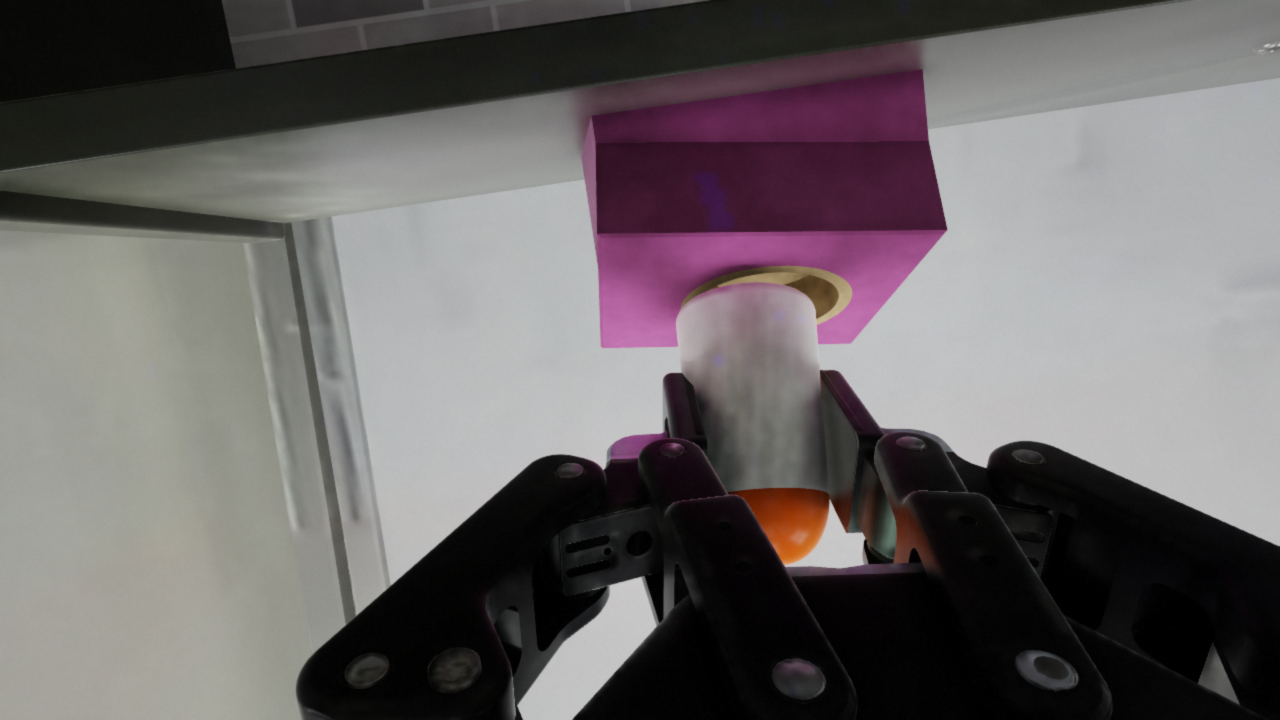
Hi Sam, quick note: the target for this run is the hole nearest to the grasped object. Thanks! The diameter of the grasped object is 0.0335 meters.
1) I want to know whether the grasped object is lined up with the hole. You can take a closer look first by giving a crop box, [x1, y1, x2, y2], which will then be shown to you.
[620, 160, 1010, 550]
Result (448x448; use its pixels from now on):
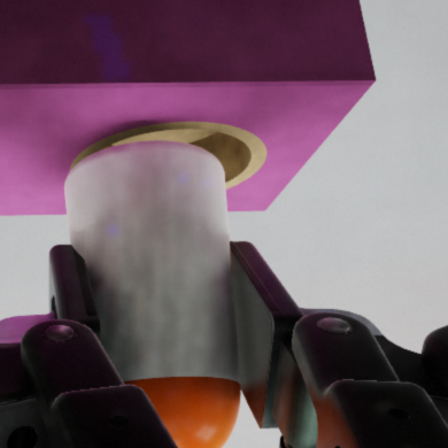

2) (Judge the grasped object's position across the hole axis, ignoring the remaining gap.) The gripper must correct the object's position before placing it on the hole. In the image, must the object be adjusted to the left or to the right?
To the right

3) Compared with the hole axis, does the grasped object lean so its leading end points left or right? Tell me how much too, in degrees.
0°

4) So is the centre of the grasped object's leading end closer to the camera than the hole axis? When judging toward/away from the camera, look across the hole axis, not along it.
yes

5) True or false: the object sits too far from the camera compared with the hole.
False

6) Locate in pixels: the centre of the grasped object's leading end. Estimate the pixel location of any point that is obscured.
[142, 171]

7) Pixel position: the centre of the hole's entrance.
[166, 167]

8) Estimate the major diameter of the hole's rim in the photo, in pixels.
167 px

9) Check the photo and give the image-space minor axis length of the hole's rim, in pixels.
67 px

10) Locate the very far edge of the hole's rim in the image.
[168, 197]

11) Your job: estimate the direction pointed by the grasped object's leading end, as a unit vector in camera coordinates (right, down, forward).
[-0.03, -0.93, 0.36]

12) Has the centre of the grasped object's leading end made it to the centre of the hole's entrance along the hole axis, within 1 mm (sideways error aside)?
no

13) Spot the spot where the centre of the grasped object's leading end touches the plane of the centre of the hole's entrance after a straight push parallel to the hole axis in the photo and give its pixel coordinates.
[140, 155]

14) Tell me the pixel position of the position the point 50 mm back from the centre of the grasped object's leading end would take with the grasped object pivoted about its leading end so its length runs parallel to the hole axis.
[164, 410]

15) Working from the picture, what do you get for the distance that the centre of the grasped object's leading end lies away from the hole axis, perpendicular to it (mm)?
9.5 mm
